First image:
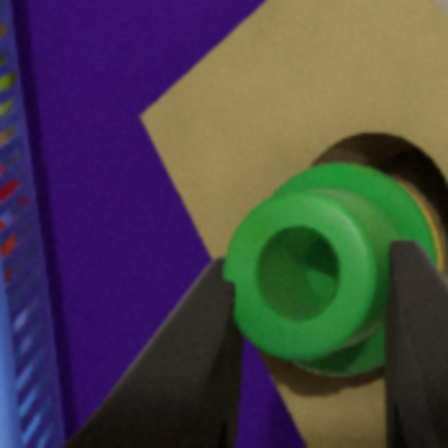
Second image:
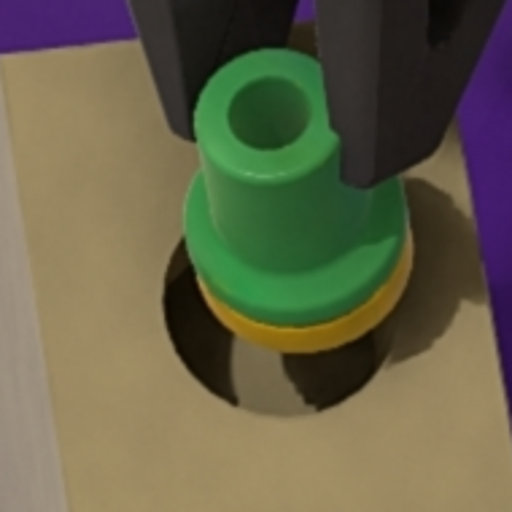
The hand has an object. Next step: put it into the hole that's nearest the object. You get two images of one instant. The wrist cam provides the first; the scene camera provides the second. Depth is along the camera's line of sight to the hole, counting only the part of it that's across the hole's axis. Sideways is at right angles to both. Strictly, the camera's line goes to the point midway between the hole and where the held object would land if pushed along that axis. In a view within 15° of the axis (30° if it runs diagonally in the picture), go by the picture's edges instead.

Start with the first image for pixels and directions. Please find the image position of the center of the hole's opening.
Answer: (369, 229)

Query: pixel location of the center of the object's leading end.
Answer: (352, 262)

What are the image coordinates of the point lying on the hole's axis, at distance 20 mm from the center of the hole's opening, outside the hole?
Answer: (295, 222)

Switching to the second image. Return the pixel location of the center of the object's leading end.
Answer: (305, 257)

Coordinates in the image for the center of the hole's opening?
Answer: (281, 302)

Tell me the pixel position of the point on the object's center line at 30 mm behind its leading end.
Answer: (271, 118)

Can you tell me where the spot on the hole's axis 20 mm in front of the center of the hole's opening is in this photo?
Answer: (303, 243)

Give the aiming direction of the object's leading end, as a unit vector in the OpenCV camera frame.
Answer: [0.12, 0.43, 0.89]

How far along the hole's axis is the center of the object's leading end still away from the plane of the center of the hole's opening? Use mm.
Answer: 4.6 mm

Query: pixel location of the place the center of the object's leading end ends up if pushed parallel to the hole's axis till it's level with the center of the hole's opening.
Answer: (299, 270)

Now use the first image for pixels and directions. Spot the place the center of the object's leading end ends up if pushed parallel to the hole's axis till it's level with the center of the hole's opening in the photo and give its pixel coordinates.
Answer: (368, 263)

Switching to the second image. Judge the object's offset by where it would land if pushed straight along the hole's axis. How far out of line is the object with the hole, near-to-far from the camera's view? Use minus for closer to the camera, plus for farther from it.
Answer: +4.0 mm

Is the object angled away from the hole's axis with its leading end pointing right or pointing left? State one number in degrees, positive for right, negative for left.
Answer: 15.7

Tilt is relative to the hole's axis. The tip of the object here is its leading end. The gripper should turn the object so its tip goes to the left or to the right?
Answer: So the tip goes to the left.

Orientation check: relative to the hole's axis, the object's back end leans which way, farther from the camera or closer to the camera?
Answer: farther
